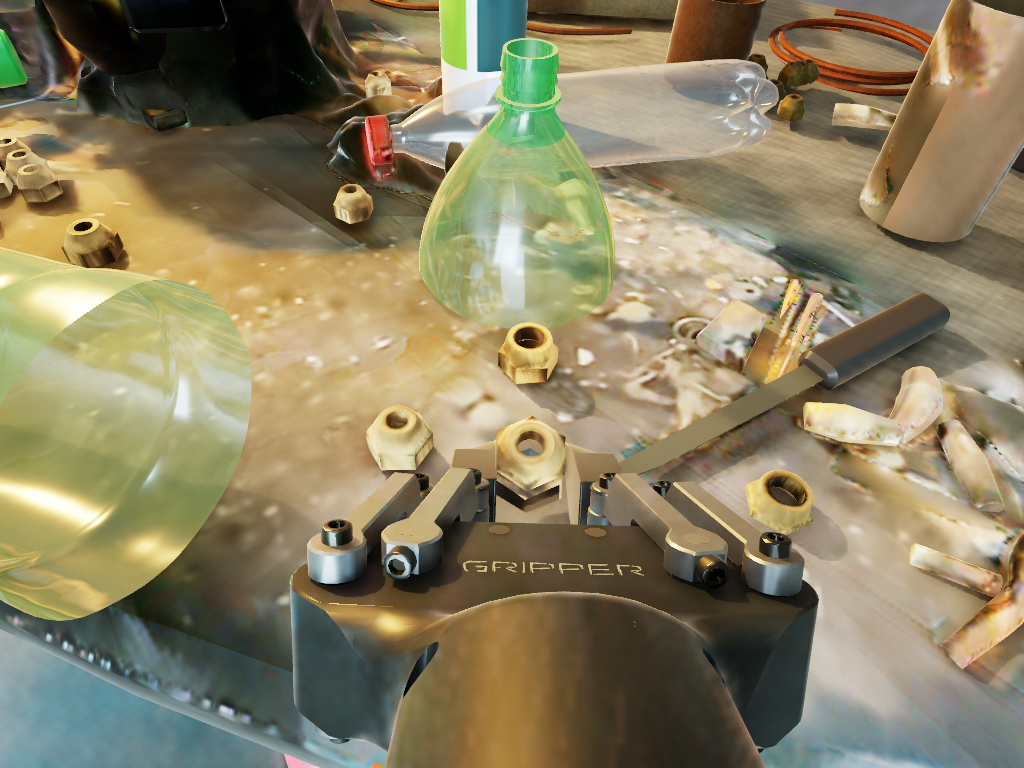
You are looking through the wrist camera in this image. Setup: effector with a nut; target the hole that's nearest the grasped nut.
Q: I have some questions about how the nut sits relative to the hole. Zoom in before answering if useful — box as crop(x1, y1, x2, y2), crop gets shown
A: crop(440, 390, 630, 580)
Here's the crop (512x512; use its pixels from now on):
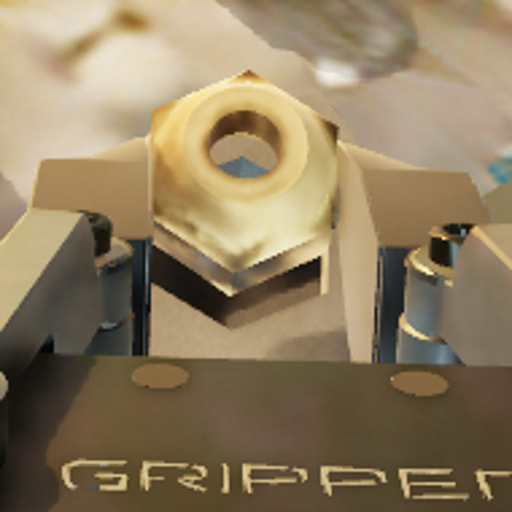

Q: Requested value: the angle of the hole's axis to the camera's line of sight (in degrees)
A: 35 degrees

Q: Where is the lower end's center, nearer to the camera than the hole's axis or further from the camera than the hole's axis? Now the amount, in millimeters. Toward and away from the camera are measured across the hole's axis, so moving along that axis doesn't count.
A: Nearer, 3 mm

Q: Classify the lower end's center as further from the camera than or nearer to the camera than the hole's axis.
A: Nearer

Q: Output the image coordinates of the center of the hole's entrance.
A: (237, 239)

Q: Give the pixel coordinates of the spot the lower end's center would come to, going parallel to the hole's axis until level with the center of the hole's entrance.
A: (232, 256)

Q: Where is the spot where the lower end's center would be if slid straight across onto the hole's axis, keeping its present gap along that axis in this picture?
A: (242, 179)

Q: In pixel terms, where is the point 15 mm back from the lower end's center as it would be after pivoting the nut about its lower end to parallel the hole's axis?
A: (243, 126)

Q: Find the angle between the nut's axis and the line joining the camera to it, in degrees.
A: 21 degrees

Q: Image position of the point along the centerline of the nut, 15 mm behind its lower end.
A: (243, 154)

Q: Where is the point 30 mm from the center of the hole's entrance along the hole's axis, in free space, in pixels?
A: (249, 103)

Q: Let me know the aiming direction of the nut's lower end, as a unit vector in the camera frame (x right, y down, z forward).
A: [-0.03, 0.46, 0.89]

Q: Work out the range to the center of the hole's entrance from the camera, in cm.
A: 25.3 cm

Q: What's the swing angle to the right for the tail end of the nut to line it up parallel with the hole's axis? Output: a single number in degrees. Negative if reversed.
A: -1

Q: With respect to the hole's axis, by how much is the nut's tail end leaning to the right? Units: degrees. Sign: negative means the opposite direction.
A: 1

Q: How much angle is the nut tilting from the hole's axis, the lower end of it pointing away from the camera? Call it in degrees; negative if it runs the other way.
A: 16

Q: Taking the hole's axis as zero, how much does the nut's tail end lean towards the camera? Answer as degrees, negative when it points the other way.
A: 16

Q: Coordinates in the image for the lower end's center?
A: (237, 196)
